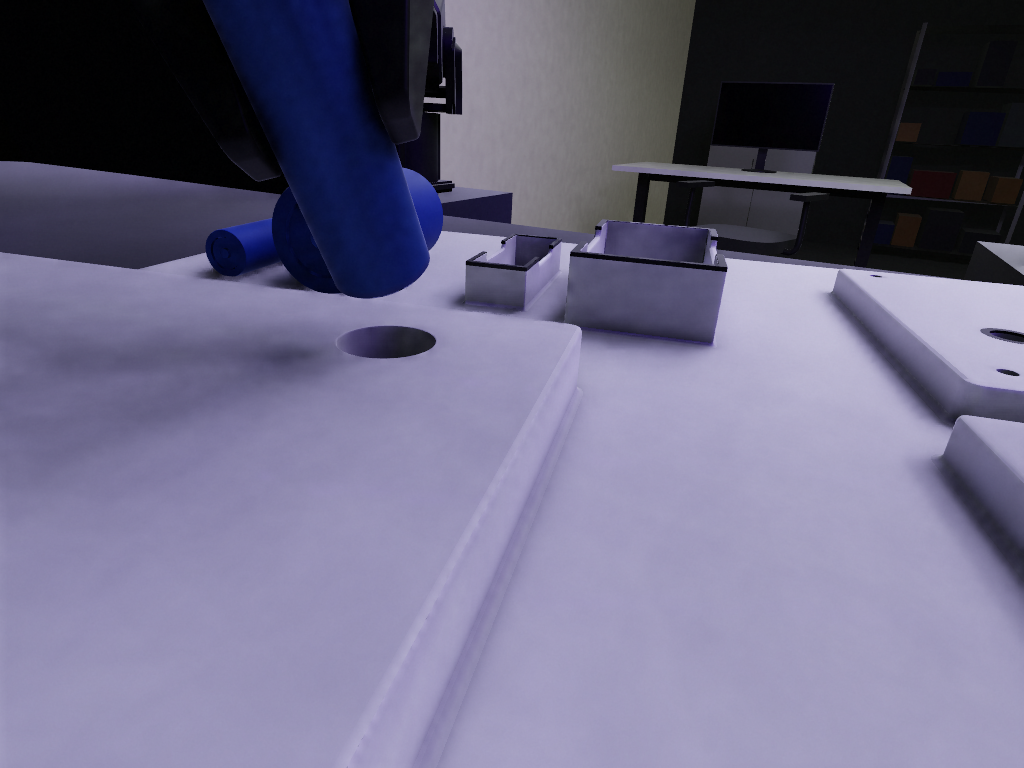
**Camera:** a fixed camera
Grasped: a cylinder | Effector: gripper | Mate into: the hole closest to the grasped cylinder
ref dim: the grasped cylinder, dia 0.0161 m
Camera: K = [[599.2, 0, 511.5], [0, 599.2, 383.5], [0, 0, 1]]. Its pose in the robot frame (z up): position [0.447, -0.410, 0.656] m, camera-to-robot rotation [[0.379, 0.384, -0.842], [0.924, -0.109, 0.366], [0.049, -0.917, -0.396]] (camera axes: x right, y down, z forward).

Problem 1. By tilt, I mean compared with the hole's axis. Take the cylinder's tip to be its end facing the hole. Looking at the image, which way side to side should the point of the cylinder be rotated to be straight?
Left

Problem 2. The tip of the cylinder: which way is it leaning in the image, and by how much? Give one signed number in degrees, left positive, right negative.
-16°

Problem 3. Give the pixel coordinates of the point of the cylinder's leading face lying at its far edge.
[377, 245]

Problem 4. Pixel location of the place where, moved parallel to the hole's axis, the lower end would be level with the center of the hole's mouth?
[385, 340]

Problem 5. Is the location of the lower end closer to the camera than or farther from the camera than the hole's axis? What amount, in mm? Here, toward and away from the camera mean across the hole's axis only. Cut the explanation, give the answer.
0 mm

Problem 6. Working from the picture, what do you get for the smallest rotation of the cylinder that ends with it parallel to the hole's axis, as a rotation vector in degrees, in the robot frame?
[-20, -16, 0]

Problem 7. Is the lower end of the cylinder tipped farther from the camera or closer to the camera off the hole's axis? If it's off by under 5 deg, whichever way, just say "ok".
Farther

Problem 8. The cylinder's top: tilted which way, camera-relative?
Toward the camera.

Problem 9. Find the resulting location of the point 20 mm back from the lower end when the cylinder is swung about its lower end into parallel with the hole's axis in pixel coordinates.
[378, 139]

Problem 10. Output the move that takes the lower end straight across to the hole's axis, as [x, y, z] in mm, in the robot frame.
[-0.2, 0.2, 0.0]

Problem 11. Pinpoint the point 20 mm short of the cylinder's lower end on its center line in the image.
[338, 154]

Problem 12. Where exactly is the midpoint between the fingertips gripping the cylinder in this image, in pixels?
[343, 149]

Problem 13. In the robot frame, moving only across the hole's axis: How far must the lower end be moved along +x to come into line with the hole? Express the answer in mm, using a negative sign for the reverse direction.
0

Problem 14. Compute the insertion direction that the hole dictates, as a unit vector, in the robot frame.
[0.00, 0.00, -1.00]

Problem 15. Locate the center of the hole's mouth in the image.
[386, 340]

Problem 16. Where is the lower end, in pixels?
[383, 269]

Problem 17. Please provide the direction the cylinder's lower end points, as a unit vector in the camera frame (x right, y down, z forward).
[0.17, 0.69, 0.71]

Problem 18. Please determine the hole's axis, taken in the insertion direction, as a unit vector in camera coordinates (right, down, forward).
[-0.05, 0.92, 0.40]

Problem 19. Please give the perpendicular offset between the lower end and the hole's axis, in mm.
0

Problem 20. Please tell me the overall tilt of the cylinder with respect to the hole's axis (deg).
26
